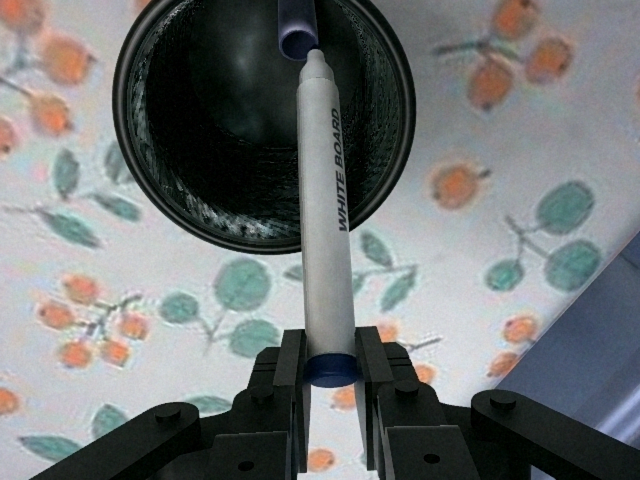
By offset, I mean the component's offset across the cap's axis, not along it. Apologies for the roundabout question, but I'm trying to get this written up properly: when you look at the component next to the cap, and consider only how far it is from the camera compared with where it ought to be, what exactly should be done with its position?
Move it farther from the camera

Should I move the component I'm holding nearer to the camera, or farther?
I should move it farther.

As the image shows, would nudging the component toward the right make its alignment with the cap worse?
Yes

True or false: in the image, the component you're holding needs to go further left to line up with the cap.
True
